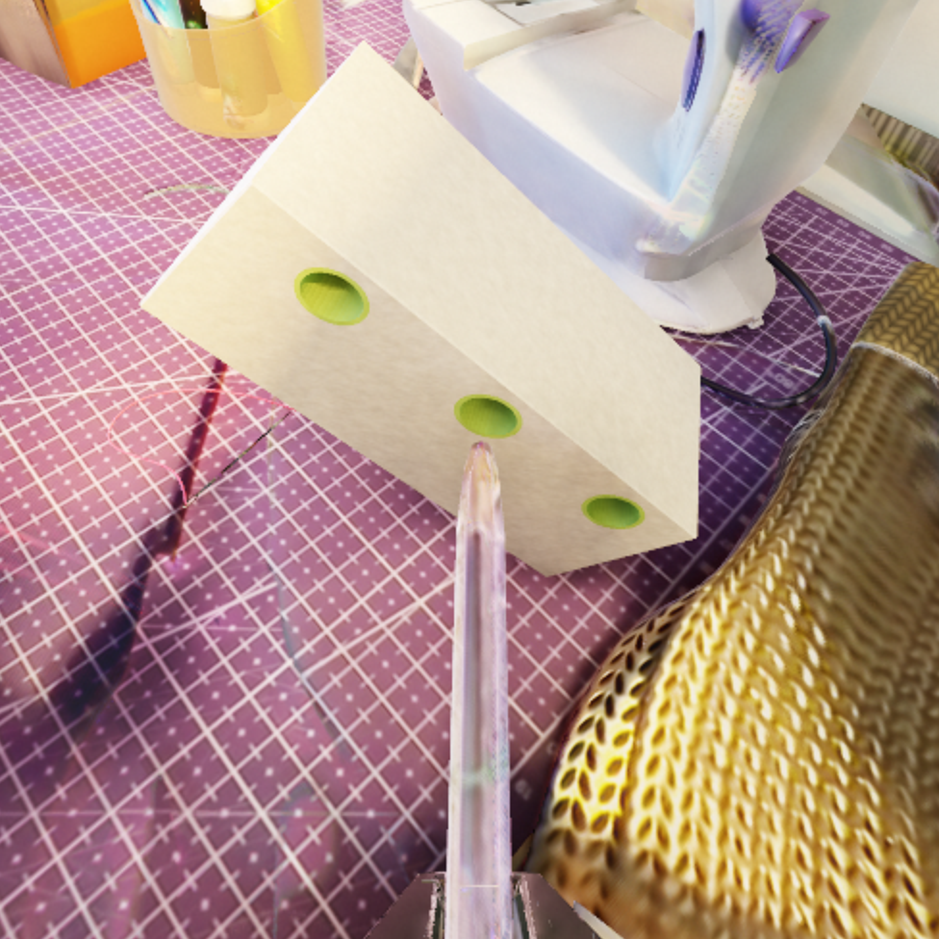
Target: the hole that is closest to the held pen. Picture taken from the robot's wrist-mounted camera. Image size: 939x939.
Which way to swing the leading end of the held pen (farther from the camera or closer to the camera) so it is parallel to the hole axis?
farther
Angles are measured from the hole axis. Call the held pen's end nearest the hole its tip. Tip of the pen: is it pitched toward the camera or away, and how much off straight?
Toward, 1.7°
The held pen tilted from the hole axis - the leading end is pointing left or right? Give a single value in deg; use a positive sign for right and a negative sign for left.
-13.3
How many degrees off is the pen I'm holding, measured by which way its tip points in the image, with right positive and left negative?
-13.3°
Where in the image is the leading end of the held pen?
(480, 441)
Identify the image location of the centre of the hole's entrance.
(488, 416)
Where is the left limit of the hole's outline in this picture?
(459, 408)
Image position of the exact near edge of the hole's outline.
(492, 399)
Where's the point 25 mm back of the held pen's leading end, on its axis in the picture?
(480, 572)
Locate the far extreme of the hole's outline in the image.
(483, 433)
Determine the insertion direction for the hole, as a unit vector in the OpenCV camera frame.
[0.20, -0.70, 0.69]
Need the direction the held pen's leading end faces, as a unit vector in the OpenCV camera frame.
[-0.03, -0.76, 0.65]
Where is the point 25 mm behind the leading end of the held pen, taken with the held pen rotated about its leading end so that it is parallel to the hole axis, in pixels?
(446, 565)
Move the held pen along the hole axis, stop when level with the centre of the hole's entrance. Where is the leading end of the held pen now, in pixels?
(487, 416)
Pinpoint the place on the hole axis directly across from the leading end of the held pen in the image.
(481, 441)
